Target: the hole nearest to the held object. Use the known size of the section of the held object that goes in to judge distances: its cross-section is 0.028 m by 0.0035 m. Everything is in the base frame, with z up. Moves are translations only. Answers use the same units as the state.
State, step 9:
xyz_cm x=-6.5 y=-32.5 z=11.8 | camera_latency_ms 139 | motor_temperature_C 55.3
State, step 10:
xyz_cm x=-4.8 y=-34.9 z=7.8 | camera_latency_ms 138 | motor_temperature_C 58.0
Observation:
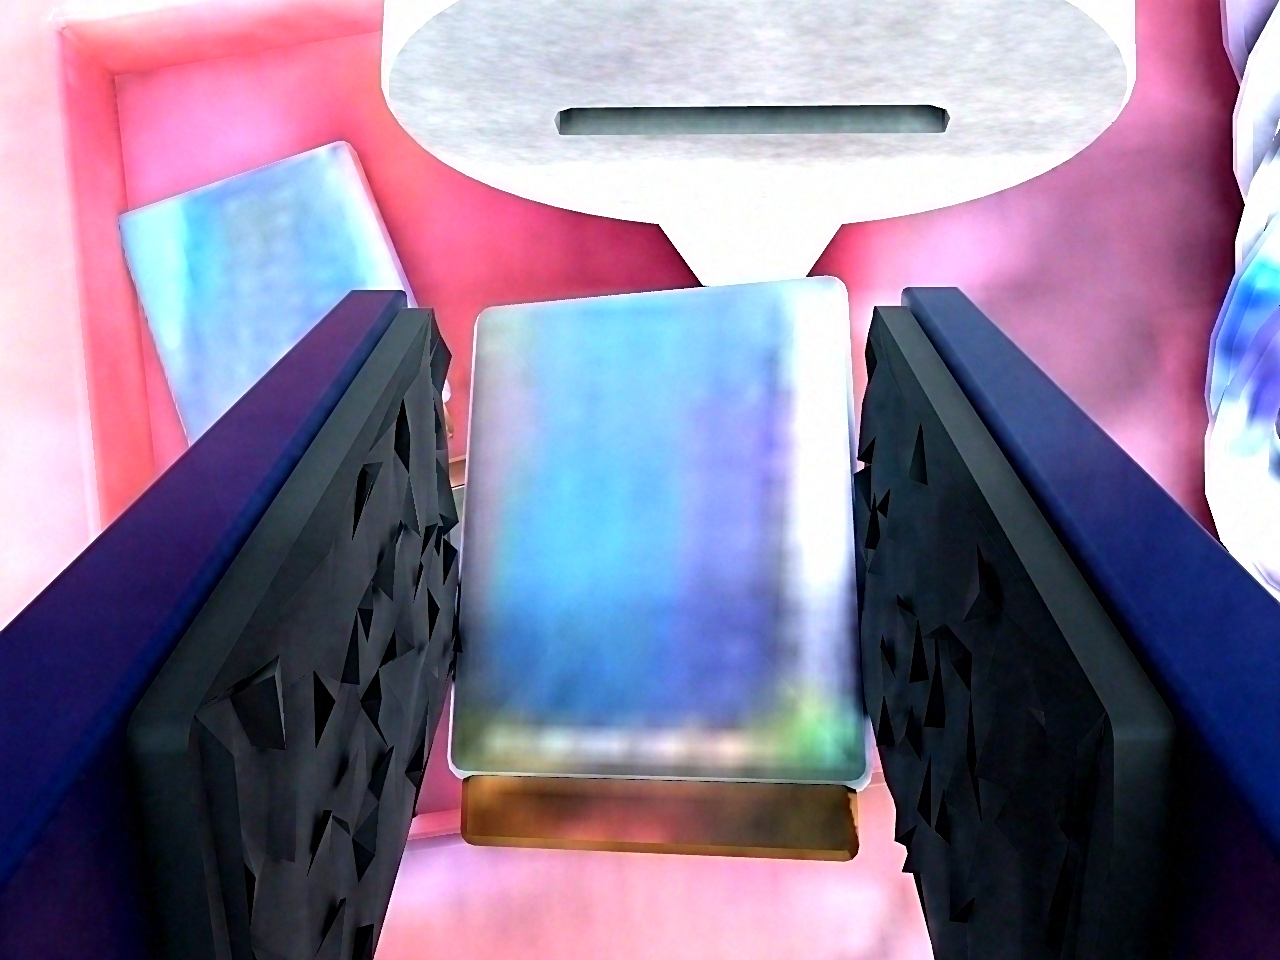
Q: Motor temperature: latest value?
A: 58.0 C
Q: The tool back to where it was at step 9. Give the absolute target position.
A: x=-6.5 y=-32.5 z=11.8
